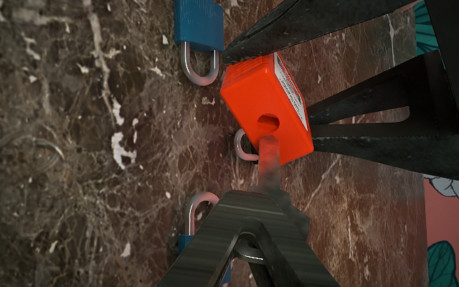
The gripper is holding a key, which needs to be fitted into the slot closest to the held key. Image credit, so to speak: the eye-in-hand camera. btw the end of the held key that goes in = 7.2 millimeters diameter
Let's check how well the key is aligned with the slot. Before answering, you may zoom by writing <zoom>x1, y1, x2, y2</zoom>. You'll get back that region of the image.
<zoom>210, 80, 320, 190</zoom>
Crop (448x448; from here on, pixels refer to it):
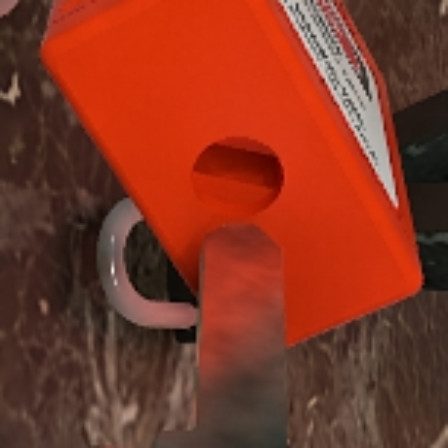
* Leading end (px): (242, 231)
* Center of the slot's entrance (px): (237, 177)
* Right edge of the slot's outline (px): (284, 177)
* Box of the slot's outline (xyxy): [191, 136, 283, 217]
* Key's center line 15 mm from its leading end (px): (241, 333)
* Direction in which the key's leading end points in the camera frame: [0.09, -0.58, 0.81]
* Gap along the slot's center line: 1.6 mm
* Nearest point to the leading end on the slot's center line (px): (237, 186)
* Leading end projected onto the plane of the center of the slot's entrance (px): (242, 223)
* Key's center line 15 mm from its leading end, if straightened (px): (242, 324)
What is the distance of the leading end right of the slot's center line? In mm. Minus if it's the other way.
0.4
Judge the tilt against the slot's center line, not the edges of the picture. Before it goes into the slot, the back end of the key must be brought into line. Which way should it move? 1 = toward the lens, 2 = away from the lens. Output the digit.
1
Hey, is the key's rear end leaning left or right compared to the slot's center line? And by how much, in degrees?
0 degrees
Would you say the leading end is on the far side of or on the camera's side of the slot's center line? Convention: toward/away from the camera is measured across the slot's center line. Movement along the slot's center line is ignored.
Far side
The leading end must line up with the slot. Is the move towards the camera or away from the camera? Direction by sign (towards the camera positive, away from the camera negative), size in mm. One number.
4.8
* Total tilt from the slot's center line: 4 degrees
